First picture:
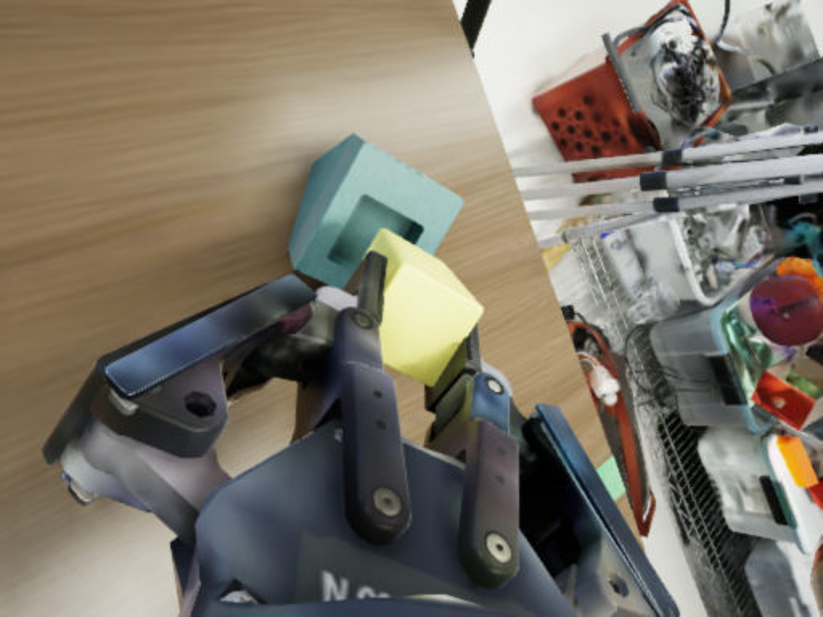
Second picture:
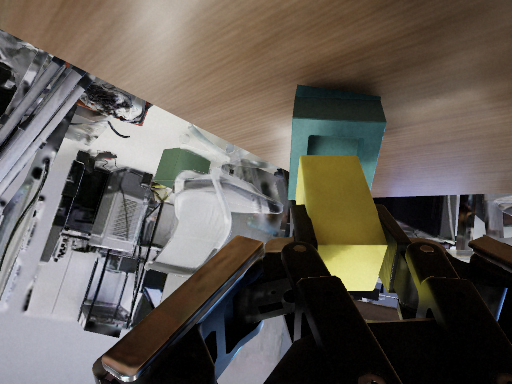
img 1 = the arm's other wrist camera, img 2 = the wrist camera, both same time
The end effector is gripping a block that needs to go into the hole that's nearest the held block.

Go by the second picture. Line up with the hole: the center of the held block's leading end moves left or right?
Right
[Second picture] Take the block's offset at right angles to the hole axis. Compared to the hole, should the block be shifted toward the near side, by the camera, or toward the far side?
Toward the far side, 5.7 mm.
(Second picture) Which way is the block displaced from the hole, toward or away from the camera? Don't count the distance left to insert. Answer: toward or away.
toward
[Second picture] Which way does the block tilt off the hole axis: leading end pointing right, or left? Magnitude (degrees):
Left, 7°
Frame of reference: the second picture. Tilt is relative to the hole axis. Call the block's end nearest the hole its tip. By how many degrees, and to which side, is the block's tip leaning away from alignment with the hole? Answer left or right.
7 degrees, left
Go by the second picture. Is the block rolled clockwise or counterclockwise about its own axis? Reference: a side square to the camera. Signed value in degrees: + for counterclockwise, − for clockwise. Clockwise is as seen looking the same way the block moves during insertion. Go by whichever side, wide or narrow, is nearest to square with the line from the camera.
-17
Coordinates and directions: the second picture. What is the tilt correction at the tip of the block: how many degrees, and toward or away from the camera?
2° away from the camera
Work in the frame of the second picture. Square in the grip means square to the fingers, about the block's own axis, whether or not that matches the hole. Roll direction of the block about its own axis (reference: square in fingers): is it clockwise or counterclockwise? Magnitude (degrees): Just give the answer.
Clockwise, 1°
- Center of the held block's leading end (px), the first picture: (394, 278)
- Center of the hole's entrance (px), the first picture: (376, 242)
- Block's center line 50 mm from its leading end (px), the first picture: (413, 318)
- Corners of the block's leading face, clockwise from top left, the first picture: (381, 226), (446, 263), (406, 327), (342, 292)
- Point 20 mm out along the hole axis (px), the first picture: (386, 256)
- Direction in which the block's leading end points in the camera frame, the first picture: [-0.15, -0.30, 0.94]
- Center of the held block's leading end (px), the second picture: (325, 178)
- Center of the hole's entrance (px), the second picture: (333, 159)
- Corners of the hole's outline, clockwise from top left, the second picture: (308, 134), (365, 138), (355, 182), (304, 179)
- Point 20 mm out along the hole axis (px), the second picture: (334, 180)
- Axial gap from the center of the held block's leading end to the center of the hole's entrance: 25.2 mm
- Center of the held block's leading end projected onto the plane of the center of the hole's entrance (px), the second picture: (324, 151)
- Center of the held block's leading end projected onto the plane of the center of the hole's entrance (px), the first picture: (381, 258)
